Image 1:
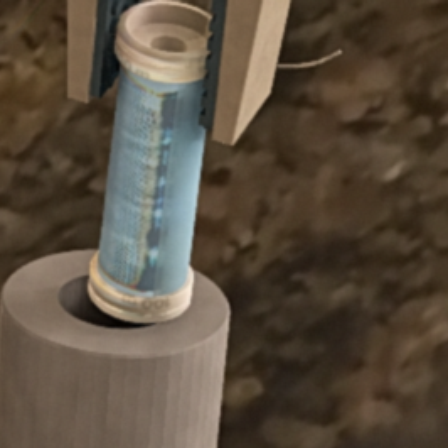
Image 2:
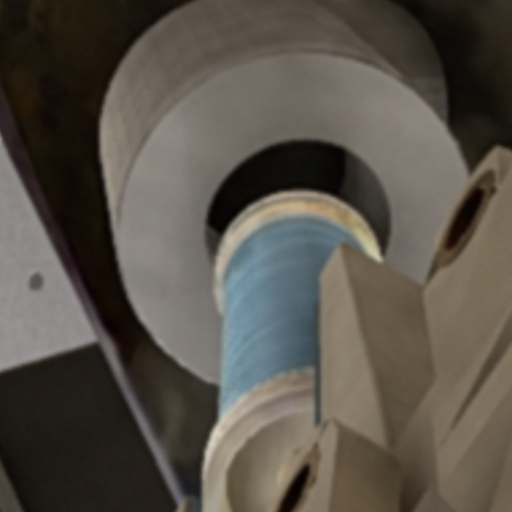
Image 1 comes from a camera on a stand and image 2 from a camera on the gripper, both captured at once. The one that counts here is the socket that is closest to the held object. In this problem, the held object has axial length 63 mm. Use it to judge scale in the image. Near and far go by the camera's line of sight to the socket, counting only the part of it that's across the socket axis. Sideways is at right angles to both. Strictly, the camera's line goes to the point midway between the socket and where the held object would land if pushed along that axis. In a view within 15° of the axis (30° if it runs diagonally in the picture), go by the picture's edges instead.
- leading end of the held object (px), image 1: [138, 294]
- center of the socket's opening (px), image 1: [115, 300]
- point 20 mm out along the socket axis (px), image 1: [122, 209]
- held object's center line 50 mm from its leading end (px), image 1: [164, 77]
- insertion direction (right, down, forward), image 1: [-0.05, 0.86, 0.50]
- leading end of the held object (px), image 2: [298, 267]
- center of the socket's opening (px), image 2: [298, 228]
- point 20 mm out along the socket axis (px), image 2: [327, 282]
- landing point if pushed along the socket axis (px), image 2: [296, 263]
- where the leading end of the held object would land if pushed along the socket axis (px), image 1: [138, 301]
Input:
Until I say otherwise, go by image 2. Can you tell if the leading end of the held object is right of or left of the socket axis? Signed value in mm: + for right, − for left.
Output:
-2.3
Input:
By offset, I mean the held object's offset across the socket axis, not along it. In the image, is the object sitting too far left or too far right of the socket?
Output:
Left
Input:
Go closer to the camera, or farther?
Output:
Closer.
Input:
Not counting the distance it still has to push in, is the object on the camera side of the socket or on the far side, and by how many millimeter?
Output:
On the far side, 3.9 mm.
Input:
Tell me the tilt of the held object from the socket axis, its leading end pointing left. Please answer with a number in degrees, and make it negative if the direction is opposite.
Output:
-7
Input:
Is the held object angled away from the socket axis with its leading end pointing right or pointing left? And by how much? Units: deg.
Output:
right, 7°
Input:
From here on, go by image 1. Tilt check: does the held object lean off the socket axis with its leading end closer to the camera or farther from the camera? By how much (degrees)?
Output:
farther, 8°
